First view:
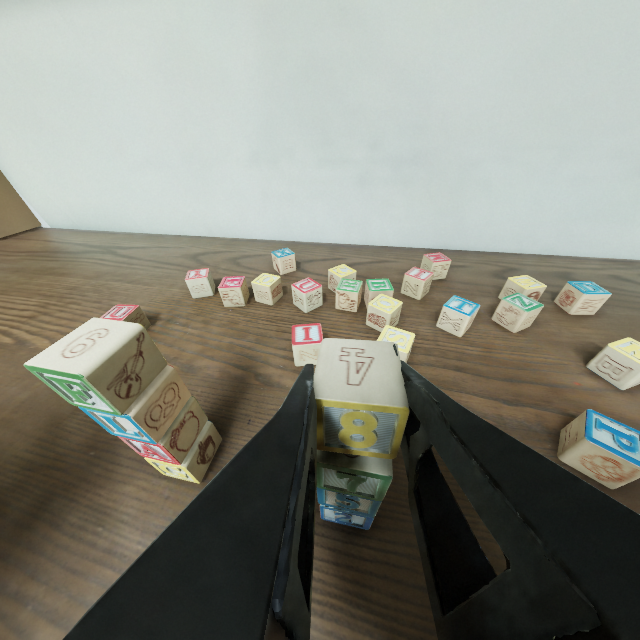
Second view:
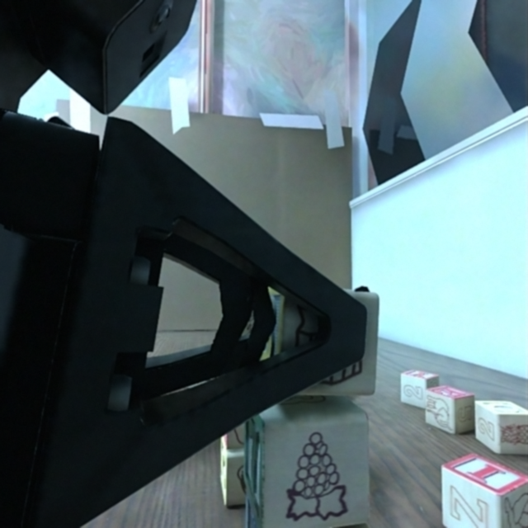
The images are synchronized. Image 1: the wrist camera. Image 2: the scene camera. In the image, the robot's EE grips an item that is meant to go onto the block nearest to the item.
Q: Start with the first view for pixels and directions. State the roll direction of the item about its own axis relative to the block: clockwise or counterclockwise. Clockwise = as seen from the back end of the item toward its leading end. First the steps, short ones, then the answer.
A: Across its leading end, its midline runs from (319, 414) to (391, 422)
Matched to the block, that would run from (319, 413) to (391, 424)
So it's rolled about 3° counterclockwise
Final answer: counterclockwise
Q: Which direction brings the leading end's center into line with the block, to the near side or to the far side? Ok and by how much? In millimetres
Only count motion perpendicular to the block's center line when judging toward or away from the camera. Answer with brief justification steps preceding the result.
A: The first view: leading end at (354, 418), block at (355, 429)
The second view: leading end at (306, 383), block at (300, 398)
Let g be the gap along the axis, d the offset away from the first view's camera, and s the offset to the right in the first view
s ≈ -0.8 mm
In the first view it looks 4.0 mm out along the axis: 0.45 g + 0.89 d + 0.01 s = 4.0
In the second view it looks 4.5 mm out along the axis: 0.95 g + 0.08 d - 0.29 s = 4.5
Solving: g = 4.3 mm, d = 2.3 mm
Final answer: 2.3 mm to the near side
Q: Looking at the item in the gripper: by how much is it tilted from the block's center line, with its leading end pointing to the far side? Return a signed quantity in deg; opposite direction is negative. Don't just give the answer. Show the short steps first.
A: If it were straight, the item would be seen about 29° from end-on
It's seen about 34° from end-on
Its back end leans 34 - 29 = 5° to the far side, so its leading end points to the near side
Final answer: -5
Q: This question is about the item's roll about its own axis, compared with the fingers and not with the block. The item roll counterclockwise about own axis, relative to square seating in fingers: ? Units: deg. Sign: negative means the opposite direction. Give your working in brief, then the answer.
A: Across its leading end, its midline runs from (319, 414) to (391, 422)
Square in the fingers, that would run from (319, 419) to (390, 417)
So it's rolled about 8° clockwise
Final answer: -8
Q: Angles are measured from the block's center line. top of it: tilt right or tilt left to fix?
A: right
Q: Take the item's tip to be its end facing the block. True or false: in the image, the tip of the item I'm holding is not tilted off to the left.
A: True
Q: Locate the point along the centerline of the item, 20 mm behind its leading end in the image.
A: (357, 386)
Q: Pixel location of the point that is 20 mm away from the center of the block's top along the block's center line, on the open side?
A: (358, 402)
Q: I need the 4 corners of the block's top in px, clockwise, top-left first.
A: (327, 392), (390, 402), (392, 477), (313, 461)
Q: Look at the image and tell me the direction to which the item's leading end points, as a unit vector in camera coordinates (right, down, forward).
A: [0.04, 0.83, 0.56]
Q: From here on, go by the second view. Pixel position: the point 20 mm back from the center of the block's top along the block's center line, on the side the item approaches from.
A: (300, 333)
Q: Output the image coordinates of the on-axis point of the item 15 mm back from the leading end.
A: (310, 335)
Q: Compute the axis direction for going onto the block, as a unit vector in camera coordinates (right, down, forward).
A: [-0.01, 1.00, -0.06]
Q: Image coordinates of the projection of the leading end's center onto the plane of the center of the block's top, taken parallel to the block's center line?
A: (306, 397)
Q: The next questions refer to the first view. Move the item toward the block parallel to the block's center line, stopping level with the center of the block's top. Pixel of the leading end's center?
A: (354, 423)
